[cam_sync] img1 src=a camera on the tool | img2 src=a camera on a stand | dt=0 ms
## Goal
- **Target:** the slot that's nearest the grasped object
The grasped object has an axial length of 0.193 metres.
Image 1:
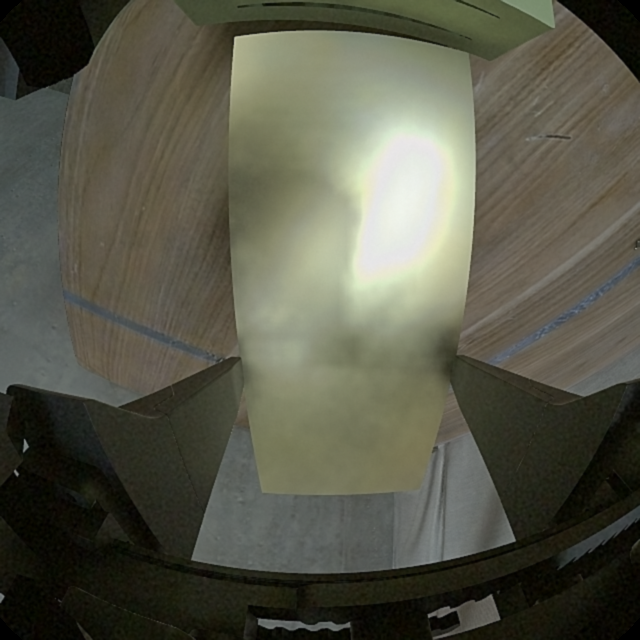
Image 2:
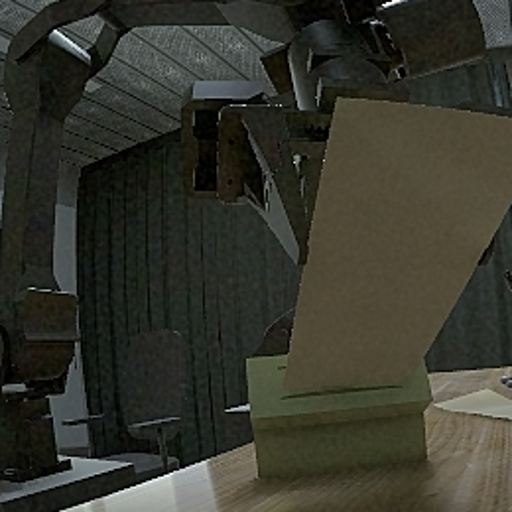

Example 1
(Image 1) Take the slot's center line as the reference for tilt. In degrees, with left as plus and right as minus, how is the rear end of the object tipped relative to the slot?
-6°
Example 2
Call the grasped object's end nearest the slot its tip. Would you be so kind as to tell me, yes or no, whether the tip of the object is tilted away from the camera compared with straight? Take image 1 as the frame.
Yes
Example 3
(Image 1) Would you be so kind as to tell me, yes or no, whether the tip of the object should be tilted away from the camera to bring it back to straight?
No
